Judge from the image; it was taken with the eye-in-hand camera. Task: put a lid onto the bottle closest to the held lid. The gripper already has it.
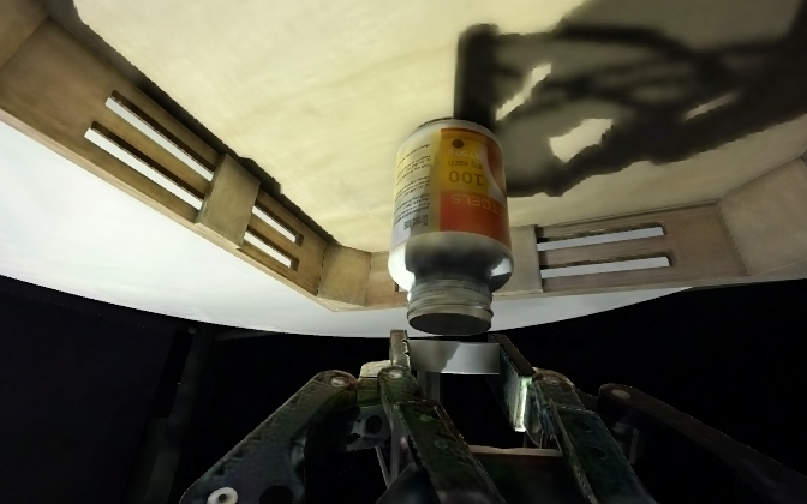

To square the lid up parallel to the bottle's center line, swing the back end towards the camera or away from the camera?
Towards
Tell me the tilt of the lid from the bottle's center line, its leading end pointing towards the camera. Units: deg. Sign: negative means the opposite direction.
13
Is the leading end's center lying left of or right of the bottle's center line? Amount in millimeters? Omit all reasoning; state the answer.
0 mm
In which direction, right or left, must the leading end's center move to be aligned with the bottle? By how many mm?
0 mm
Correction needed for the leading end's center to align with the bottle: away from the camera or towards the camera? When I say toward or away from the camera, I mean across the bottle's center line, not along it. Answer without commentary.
Towards
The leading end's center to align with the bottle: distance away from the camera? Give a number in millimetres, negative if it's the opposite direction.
-3
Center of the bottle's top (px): (449, 325)
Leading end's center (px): (449, 341)
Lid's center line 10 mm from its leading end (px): (450, 366)
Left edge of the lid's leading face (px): (403, 339)
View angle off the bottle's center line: 74 deg
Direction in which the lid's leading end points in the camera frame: [0.04, -0.96, 0.27]
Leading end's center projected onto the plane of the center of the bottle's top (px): (449, 327)
